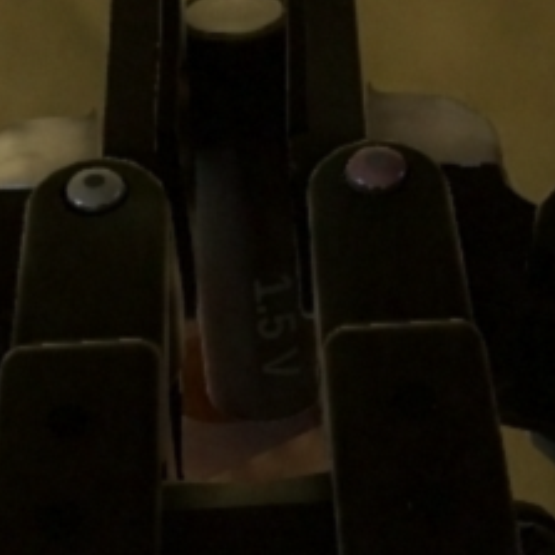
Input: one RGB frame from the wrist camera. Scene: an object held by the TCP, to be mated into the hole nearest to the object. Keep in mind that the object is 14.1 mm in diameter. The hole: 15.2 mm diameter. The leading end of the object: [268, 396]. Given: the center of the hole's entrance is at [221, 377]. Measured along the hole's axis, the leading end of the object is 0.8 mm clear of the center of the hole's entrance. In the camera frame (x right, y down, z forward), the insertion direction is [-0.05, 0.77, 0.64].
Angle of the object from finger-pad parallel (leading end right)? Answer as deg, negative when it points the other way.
1
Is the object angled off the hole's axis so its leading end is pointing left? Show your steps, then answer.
Leading end at [268, 396]
50 mm back along its center line: [233, 15]
If it were straight, that would be at [282, 51]
The difference has a component of 49.8 px left
At about 9.72 px/mm, that's 49.8 / 9.72 = 5.1 mm
Its back end leans asin(5.1 / 50) = 6° that way, so its leading end points right
Final answer: no
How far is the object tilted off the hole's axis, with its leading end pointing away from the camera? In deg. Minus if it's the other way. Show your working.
If it were straight, the object would be seen about 44° from end-on
It's seen about 53° from end-on
Its back end leans 53 - 44 = 9° away from the camera, so its leading end points toward the camera
Final answer: -9
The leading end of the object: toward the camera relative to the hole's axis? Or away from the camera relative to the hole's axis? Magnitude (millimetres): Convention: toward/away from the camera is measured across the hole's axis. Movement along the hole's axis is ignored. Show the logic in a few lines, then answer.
Leading end at [268, 396], hole at [221, 377]
Gap along the axis ≈ 0.8 mm
Pushed straight in, it lands at [268, 401]
Its miss has a component of 23.4 px toward the camera
Scale that way ≈ 6.05 px/mm
Offset = 23.4 / 6.05 = 3.9 mm
Final answer: 3.9 mm toward
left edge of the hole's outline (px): [157, 375]
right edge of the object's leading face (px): [326, 393]
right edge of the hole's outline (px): [284, 378]
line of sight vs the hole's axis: 45°
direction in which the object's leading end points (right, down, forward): [0.05, 0.86, 0.51]
